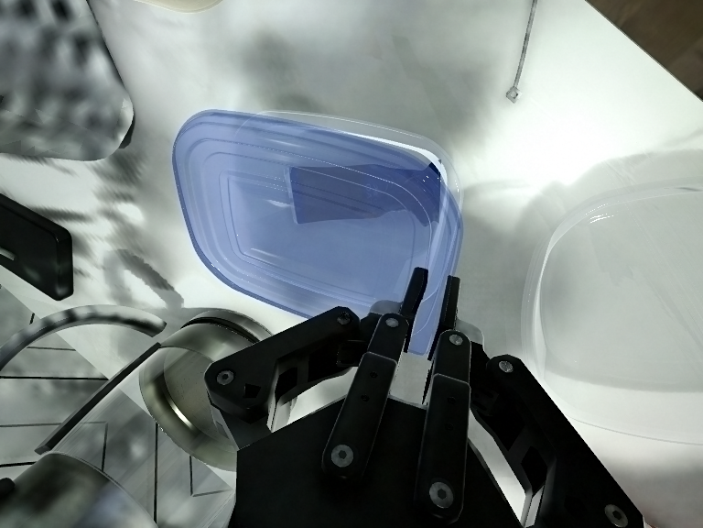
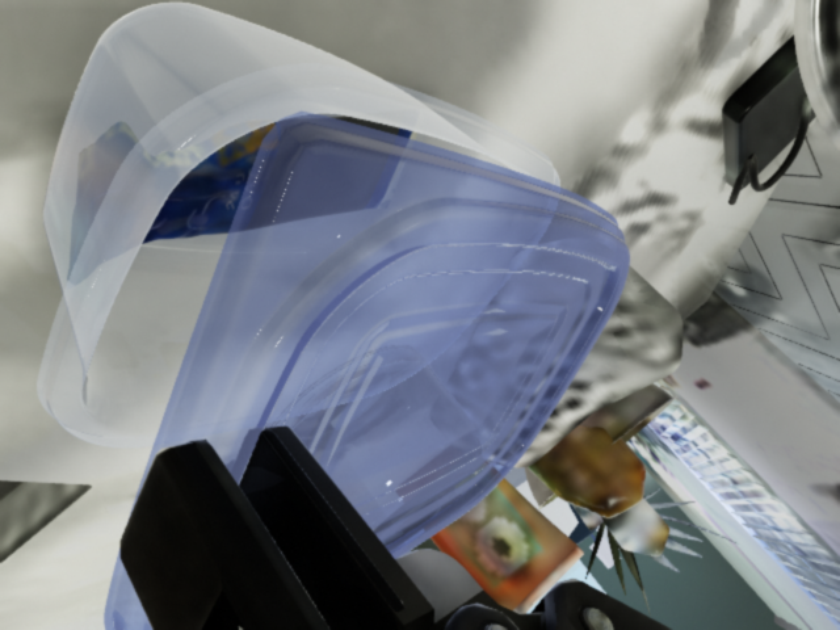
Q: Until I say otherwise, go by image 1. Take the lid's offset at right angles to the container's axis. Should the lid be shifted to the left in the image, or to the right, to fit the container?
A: It should be shifted to the left.

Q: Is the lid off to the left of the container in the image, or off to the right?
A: It's off to the right.

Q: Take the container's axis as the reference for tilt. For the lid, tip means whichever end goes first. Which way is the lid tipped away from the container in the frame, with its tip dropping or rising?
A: rising

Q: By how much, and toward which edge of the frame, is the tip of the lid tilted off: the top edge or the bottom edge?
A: 13° toward the top edge

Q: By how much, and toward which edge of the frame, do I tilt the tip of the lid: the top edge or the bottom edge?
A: 13° toward the bottom edge

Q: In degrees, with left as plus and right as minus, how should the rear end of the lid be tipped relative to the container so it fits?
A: -3°
